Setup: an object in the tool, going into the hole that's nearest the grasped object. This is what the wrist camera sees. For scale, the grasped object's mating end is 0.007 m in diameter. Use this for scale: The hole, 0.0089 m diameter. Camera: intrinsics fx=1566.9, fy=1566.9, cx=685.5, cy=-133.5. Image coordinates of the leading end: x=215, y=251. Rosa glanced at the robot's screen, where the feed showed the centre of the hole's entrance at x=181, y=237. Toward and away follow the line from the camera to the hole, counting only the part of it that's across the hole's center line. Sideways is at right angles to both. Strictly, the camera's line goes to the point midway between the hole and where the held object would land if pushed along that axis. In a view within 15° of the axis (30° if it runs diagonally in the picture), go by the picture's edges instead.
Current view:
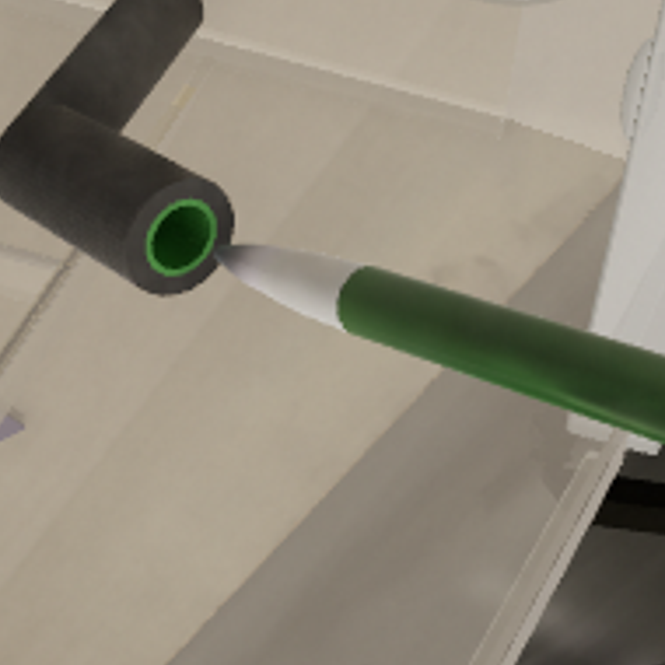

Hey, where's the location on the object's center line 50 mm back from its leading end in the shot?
x=462, y=332

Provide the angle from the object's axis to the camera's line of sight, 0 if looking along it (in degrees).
37°

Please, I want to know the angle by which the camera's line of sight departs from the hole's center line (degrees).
37°

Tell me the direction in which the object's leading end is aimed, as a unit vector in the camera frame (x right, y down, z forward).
[-0.77, -0.04, 0.63]

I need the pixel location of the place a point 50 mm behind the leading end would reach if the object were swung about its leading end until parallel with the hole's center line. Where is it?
x=448, y=383

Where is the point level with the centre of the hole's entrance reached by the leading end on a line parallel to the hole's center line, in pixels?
x=206, y=246

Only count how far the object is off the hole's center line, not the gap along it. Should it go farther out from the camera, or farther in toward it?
Farther in toward the camera, 4 mm.

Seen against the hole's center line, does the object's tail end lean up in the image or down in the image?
up
